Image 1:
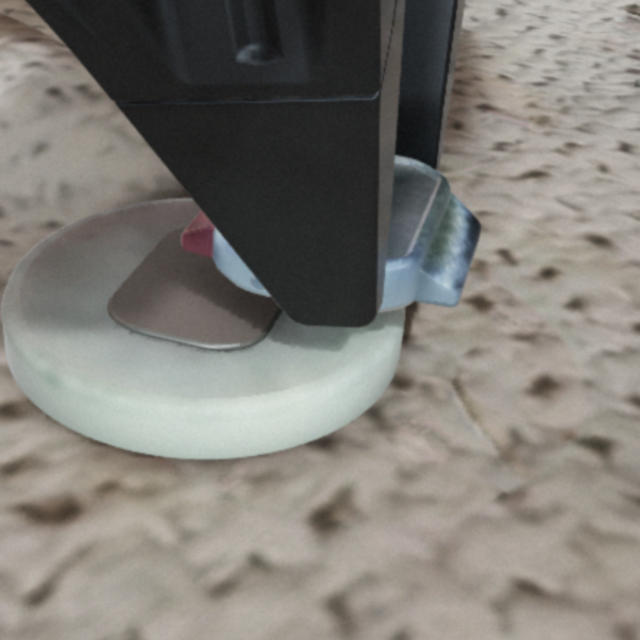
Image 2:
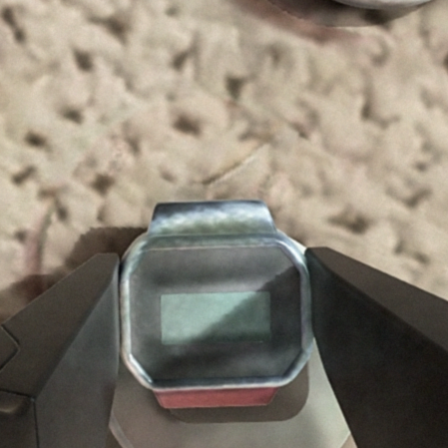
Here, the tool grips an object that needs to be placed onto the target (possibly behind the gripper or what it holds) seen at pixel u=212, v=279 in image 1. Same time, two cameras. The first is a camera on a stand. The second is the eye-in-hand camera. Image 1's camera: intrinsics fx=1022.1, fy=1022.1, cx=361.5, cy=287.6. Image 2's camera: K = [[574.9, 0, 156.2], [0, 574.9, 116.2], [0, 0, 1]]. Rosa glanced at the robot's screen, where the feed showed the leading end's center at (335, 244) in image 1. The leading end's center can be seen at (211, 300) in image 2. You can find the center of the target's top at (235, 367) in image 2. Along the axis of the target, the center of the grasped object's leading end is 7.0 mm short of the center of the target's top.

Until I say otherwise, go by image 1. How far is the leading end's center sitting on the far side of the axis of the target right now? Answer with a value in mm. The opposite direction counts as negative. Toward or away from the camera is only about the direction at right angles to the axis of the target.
0
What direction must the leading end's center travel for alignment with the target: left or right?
left
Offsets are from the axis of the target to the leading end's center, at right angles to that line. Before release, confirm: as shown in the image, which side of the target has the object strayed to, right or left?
Right
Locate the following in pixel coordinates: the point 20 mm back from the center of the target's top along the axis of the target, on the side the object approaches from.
(216, 150)
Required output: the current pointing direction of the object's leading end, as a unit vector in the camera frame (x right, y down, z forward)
[-0.09, 0.84, 0.53]
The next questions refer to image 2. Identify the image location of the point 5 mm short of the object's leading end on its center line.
(214, 309)
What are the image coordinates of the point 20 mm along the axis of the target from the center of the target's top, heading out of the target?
(251, 421)
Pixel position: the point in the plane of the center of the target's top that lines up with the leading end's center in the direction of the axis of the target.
(208, 288)
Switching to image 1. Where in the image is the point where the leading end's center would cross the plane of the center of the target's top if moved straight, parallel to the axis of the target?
(331, 286)
